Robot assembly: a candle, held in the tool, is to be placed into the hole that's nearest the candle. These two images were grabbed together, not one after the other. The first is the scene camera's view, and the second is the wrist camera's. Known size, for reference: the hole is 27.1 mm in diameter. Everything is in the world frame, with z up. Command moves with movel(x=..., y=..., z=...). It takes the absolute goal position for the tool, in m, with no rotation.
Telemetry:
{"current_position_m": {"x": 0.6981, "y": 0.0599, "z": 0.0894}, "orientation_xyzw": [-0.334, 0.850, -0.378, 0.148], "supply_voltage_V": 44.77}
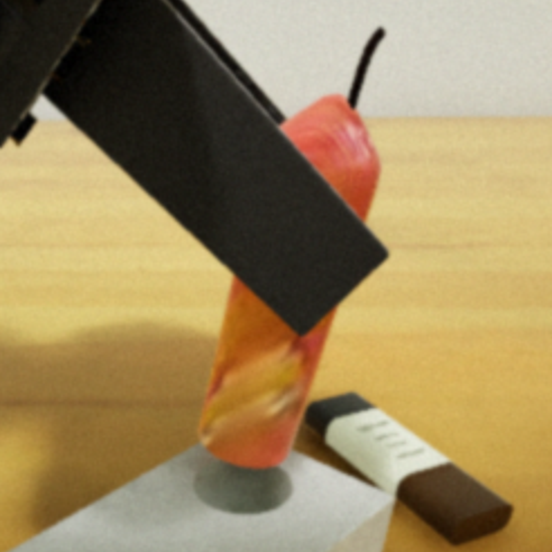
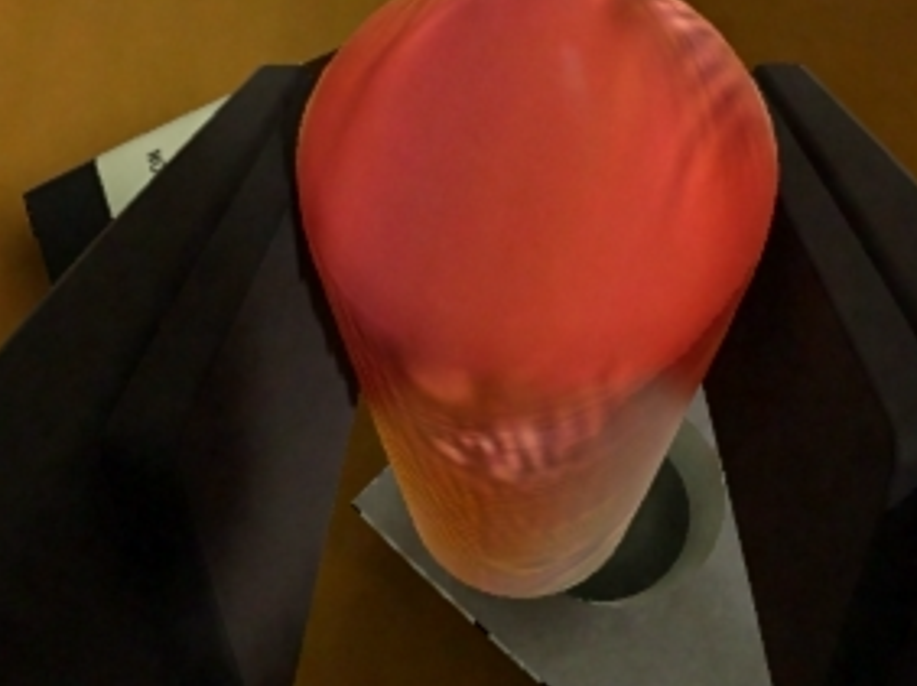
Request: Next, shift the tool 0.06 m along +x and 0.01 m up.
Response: movel(x=0.7581, y=0.0599, z=0.0994)
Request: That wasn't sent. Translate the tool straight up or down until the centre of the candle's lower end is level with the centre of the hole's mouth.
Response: movel(x=0.6981, y=0.0599, z=0.0833)
